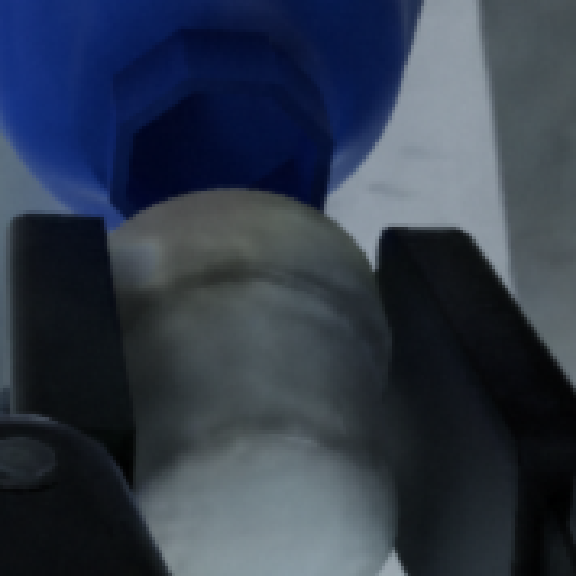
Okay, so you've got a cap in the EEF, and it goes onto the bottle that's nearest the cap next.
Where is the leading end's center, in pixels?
x=224, y=310

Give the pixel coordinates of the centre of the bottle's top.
x=221, y=173

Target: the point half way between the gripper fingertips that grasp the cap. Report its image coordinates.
x=231, y=337

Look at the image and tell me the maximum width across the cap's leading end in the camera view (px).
310

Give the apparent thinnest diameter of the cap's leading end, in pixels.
244

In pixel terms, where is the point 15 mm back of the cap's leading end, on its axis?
x=247, y=444

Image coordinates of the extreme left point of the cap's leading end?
x=71, y=333

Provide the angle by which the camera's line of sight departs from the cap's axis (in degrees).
40.1

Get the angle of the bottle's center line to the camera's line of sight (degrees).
35.9

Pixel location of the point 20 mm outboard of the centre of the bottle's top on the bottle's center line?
x=251, y=327

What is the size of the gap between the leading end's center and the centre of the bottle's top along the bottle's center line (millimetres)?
13

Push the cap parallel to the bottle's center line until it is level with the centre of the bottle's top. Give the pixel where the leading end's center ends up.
x=206, y=212

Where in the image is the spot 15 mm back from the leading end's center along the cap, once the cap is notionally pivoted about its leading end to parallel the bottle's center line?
x=247, y=442

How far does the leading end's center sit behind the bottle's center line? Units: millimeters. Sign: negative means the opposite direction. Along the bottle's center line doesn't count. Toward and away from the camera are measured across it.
4

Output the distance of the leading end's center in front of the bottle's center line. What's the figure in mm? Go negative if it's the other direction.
-4

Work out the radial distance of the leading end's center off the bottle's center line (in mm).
4
